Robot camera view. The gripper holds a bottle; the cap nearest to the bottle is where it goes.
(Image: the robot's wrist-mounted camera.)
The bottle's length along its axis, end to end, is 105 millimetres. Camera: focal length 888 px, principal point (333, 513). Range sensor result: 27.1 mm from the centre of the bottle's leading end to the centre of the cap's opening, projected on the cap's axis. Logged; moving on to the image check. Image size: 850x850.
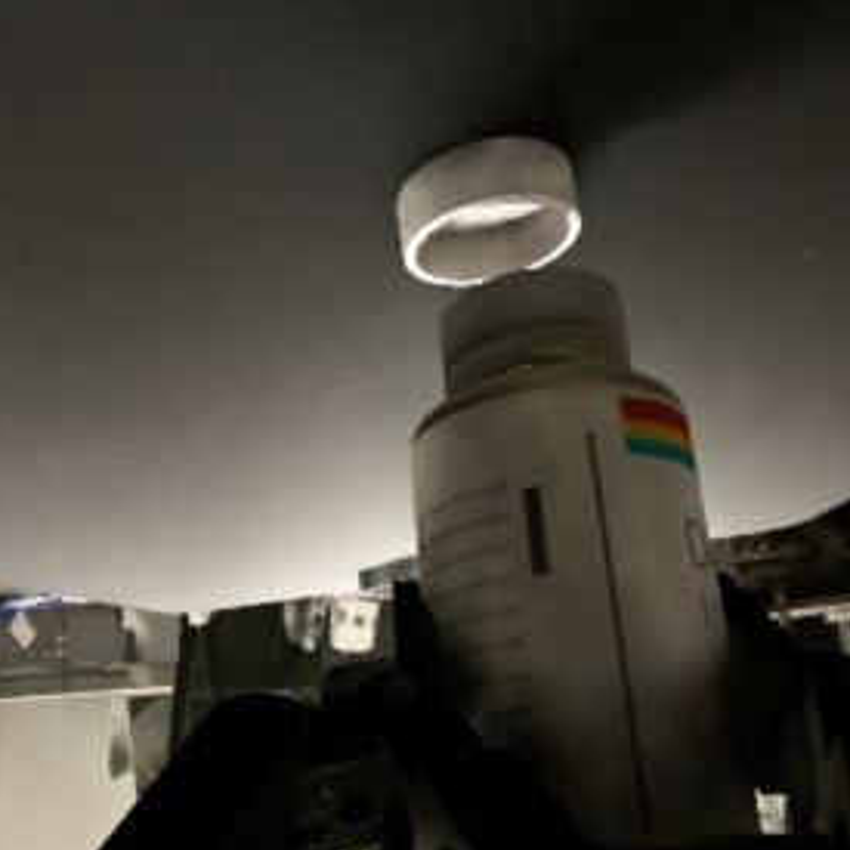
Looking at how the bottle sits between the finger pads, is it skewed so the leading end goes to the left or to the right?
left
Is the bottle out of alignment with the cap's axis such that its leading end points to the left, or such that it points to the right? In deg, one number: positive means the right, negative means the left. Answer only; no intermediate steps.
2.5
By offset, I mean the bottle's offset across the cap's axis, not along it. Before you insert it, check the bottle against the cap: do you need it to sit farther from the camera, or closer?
Farther
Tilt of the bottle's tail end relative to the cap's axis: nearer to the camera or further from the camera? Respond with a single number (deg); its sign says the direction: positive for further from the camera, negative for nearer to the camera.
-7.4
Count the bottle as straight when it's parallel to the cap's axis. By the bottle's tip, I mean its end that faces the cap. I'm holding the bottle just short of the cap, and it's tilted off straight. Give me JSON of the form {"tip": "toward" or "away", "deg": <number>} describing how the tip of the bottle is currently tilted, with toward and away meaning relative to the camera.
{"tip": "away", "deg": 7.4}
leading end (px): (528, 317)
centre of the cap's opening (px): (491, 245)
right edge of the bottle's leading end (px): (620, 301)
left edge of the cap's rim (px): (415, 263)
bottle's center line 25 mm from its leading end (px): (543, 435)
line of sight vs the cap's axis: 63.9 deg
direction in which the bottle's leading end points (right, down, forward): [-0.05, -0.95, 0.31]
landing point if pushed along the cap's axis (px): (506, 192)
